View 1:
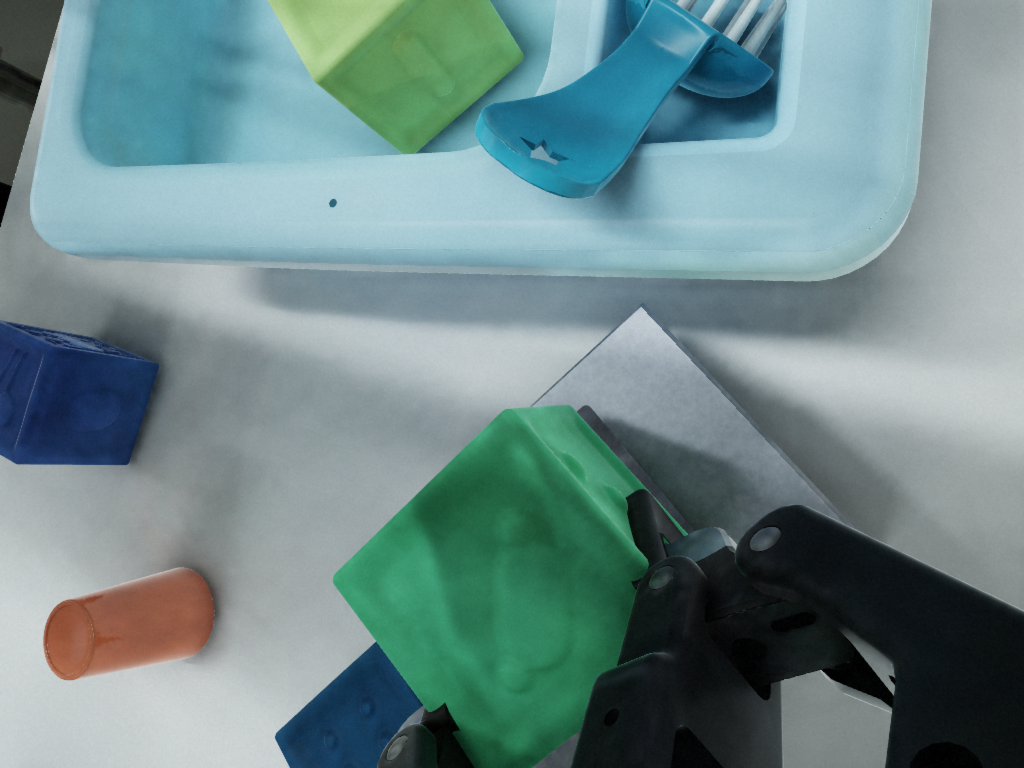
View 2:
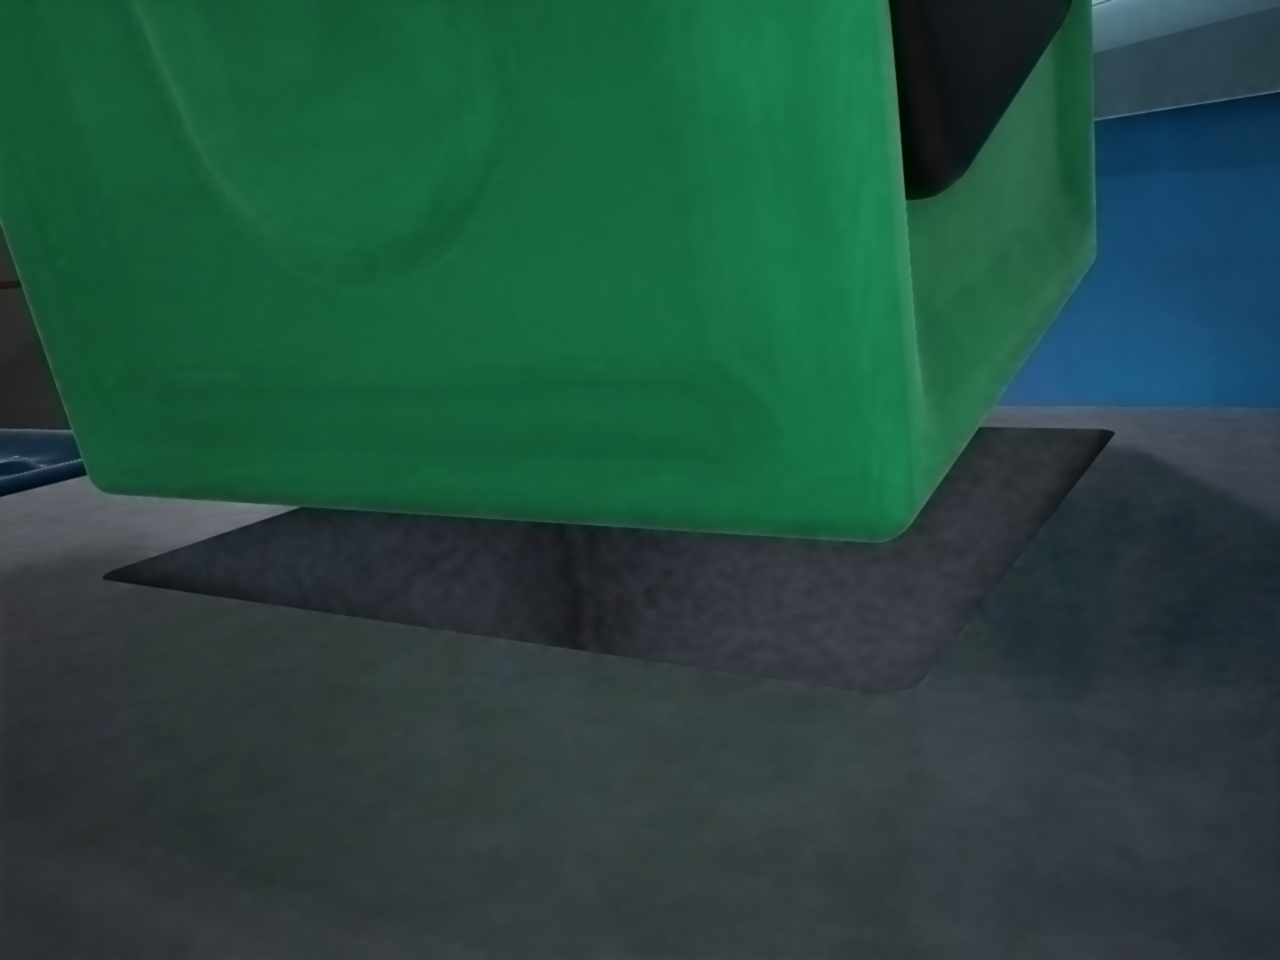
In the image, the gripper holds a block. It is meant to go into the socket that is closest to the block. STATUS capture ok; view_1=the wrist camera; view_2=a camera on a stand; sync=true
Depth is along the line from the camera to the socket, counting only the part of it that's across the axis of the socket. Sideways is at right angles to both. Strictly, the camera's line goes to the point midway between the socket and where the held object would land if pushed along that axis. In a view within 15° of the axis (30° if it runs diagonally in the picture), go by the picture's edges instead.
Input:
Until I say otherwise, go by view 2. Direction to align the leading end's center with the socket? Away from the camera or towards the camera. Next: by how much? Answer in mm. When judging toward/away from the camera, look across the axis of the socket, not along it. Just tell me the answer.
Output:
0.6 mm towards
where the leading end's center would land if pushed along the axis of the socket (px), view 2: (652, 494)
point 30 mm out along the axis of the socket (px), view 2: (619, 66)
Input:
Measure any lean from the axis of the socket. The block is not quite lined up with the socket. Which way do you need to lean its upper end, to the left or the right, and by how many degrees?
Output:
To the right, 4°
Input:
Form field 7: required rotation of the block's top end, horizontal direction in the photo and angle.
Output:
Right, 4°
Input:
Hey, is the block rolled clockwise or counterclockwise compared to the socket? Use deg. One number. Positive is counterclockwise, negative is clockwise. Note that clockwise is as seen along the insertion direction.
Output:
1
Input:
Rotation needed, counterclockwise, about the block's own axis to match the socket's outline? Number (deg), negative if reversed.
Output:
-1
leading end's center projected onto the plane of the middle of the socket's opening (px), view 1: (573, 540)
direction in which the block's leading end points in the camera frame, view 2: [0.16, 0.93, 0.34]
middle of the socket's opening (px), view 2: (656, 495)
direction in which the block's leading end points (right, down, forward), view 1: [0.30, 0.01, 0.95]
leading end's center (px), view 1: (562, 543)
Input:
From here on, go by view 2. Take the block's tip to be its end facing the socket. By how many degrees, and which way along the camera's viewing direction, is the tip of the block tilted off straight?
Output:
7° away from the camera
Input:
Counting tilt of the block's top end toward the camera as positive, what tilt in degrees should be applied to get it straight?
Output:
-7°
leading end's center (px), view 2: (642, 374)
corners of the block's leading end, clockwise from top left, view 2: (84, 502), (539, 301), (1101, 269), (907, 560)
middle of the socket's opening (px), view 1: (575, 539)
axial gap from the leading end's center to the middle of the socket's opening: 9.0 mm
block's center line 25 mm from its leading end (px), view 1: (538, 567)
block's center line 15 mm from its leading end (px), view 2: (607, 161)
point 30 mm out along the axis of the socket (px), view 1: (537, 552)
